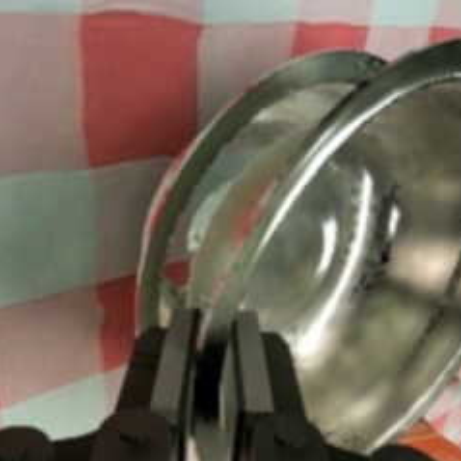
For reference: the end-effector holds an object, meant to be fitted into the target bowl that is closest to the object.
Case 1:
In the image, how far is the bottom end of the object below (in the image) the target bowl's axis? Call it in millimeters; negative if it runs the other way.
0
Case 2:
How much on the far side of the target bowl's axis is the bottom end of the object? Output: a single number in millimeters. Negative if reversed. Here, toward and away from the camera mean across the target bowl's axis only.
-14
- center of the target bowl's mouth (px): (302, 269)
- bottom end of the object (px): (284, 259)
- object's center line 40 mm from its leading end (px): (382, 312)
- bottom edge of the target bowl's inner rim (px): (220, 412)
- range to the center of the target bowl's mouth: 18.7 cm
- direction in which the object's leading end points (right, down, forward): [-0.59, -0.48, 0.65]
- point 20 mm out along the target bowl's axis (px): (346, 293)
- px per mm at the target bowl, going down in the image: 2.9
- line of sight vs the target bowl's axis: 54 degrees
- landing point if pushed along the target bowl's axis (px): (281, 257)
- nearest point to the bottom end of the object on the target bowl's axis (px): (306, 271)
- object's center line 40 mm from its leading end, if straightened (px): (382, 313)
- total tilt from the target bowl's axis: 1 degree
